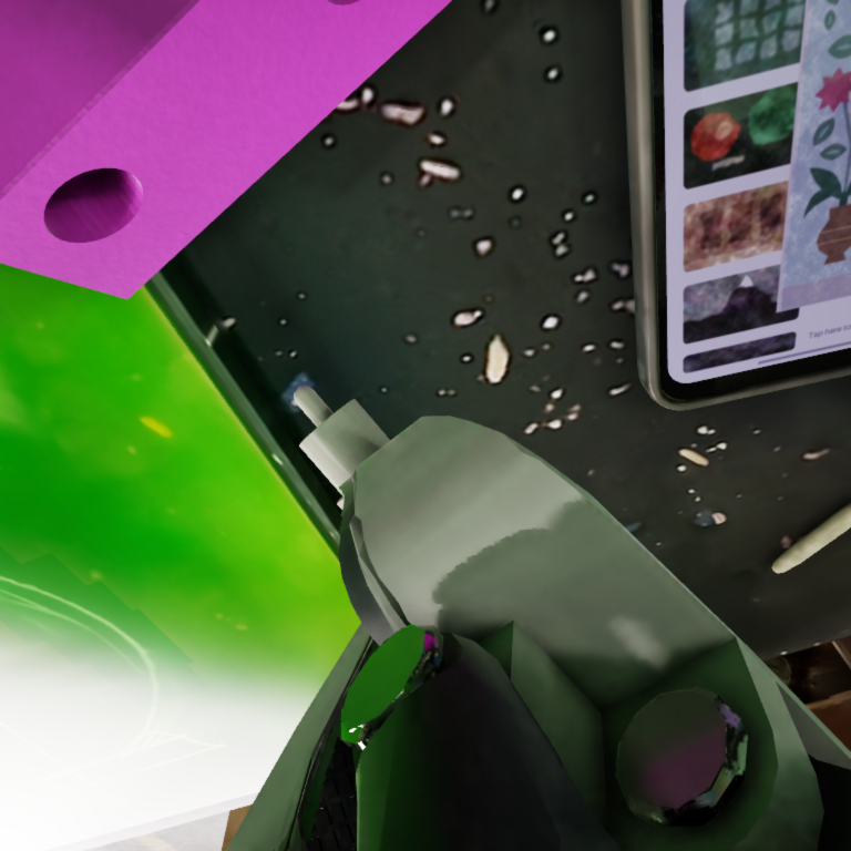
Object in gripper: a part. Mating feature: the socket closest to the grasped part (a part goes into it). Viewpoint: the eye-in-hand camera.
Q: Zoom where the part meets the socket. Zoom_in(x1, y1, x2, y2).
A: zoom_in(0, 40, 530, 570)
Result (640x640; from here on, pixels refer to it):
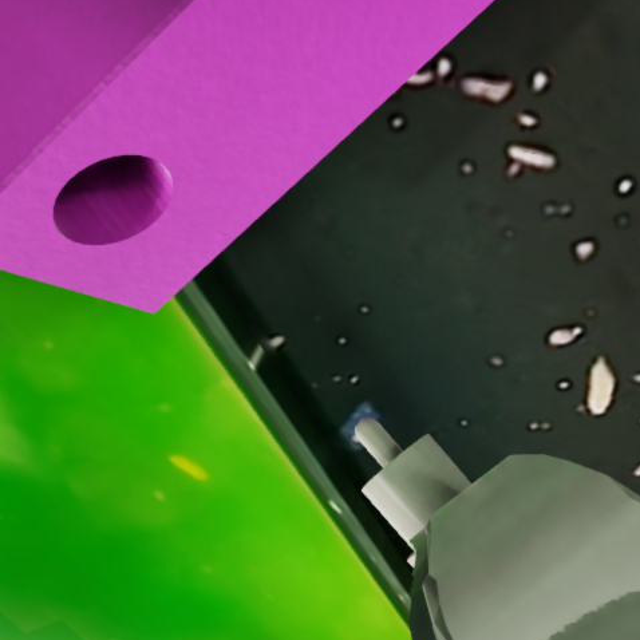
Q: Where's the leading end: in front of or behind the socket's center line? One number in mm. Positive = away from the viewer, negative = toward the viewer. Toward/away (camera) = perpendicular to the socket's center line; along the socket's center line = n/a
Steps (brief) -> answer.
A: Leading end at [359, 421], socket at [115, 202]
Gap along the axis ≈ 34.6 mm
Pushed straight in, it lands at [187, 189]
Its miss has a component of 25.4 px away from the viewer
Scale that way ≈ 5.97 px/mm
Offset = 25.4 / 5.97 = 4.3 mm
So: 4.3
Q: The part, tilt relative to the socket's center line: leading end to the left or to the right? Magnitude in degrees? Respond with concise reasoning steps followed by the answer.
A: Leading end at [359, 421]
10 mm back along its center line: [418, 488]
If it were straight, that would be at [412, 491]
The difference has a component of 7.1 px to the right
At about 9.04 px/mm, that's 7.1 / 9.04 = 0.8 mm
Its tail end leans asin(0.8 / 10) = 5° that way, so its leading end points to the left
So: 5° left
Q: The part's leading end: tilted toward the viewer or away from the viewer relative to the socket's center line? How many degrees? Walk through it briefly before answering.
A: Leading end at [359, 421]
10 mm back along its center line: [418, 488]
If it were straight, that would be at [412, 491]
The difference has a component of 2.0 px away from the viewer
At about 1.5 px/mm, that's 2.0 / 1.5 = 1.3 mm
Its tail end leans asin(1.3 / 10) = 7° that way, so its leading end points toward the viewer
So: 7° toward
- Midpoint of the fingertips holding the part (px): [586, 637]
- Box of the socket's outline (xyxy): [52, 154, 173, 244]
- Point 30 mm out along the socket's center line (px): [271, 416]
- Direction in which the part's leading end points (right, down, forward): [-0.65, -0.76, -0.04]
